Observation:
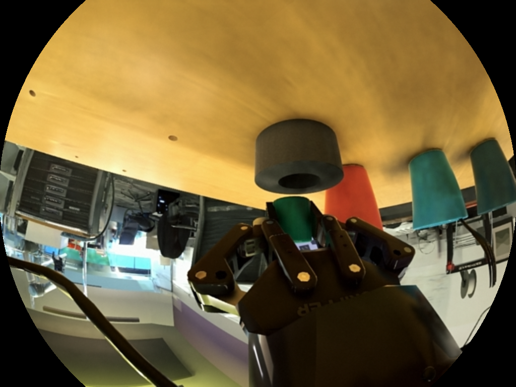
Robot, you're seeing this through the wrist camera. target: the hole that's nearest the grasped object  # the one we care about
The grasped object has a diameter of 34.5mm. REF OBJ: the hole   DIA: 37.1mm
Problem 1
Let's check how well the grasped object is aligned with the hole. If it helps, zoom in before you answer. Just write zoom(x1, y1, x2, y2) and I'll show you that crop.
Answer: zoom(240, 160, 340, 260)
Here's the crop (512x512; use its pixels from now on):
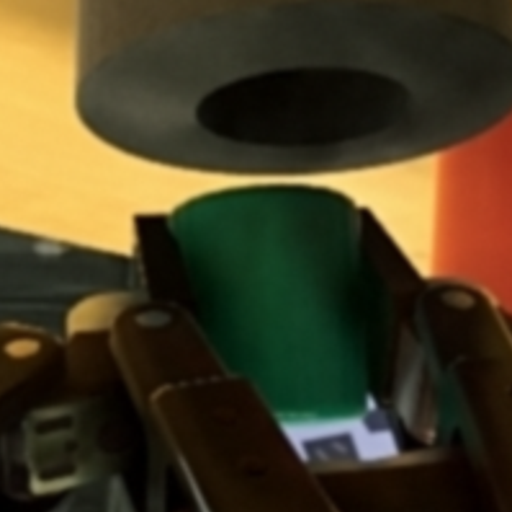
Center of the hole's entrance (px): (304,111)
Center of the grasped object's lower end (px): (262,209)
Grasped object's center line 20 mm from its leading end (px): (268,320)
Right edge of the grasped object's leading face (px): (357,202)
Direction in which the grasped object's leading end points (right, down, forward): [-0.01, -0.95, 0.31]
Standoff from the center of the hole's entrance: 0.0130 m
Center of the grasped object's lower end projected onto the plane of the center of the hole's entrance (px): (259,140)
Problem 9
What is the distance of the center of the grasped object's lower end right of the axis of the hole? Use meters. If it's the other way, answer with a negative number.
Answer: -0.0083
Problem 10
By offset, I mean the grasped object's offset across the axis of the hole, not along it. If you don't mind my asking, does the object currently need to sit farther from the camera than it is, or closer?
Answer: closer
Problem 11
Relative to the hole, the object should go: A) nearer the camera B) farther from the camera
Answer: A
